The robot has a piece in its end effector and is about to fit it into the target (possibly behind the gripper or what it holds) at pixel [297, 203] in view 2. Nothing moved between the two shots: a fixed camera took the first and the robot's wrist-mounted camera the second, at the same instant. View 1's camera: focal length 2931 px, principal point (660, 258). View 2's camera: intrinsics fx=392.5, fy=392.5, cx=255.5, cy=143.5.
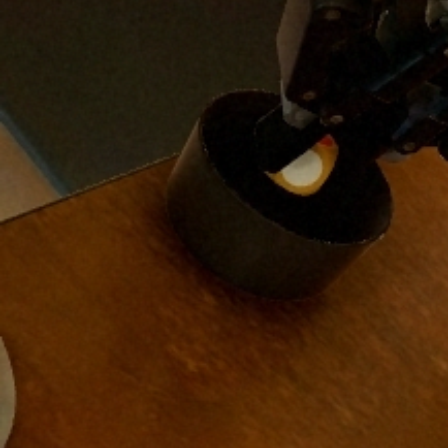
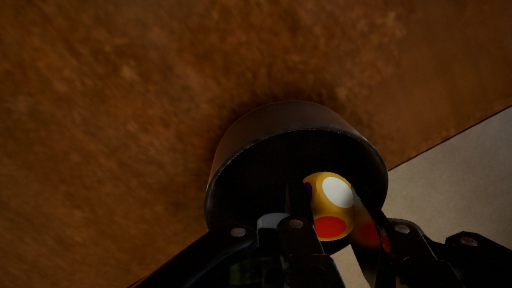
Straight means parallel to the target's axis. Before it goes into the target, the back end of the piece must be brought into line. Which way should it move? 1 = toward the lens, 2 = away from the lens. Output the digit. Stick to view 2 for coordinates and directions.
1
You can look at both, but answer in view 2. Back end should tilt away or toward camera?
toward
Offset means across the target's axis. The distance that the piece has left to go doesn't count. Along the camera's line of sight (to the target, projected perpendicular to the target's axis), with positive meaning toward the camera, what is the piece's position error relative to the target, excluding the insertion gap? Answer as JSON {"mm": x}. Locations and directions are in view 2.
{"mm": 7}
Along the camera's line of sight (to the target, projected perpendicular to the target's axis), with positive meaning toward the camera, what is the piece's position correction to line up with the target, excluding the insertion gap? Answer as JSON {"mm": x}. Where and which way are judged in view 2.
{"mm": -7}
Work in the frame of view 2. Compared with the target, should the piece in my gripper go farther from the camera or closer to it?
It should go farther from the camera.
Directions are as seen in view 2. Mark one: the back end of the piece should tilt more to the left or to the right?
right
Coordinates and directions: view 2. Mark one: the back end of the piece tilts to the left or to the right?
left
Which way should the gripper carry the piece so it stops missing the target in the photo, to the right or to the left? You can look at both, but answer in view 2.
It should carry it to the left.
